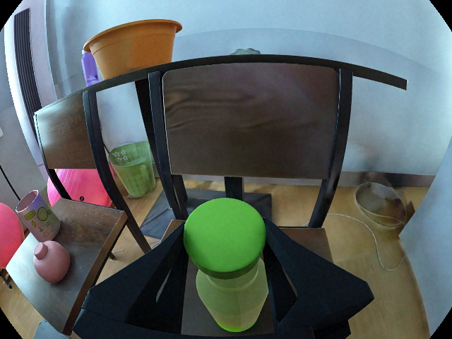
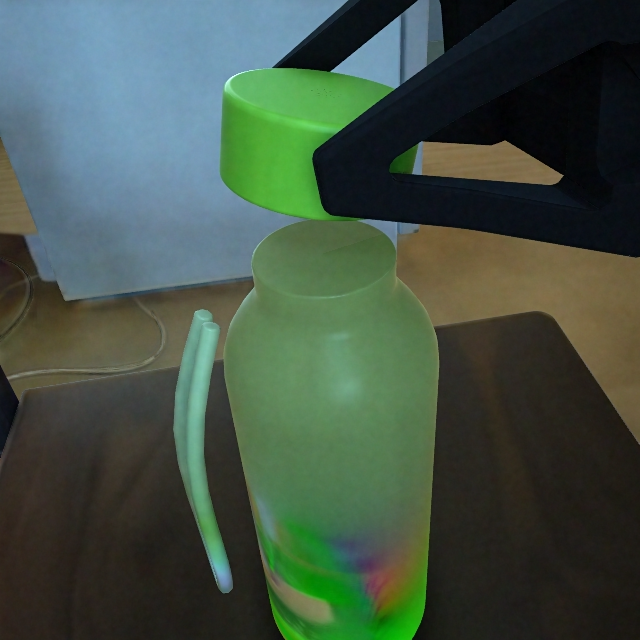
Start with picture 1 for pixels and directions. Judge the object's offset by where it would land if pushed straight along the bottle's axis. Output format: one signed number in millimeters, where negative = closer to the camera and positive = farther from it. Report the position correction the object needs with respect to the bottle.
-2
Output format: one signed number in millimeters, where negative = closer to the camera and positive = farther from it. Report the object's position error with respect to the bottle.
2
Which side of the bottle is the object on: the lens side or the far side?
the far side
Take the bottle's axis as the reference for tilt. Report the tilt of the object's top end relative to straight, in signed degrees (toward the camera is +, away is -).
+12°
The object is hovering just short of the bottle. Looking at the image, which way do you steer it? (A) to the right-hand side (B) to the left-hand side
A
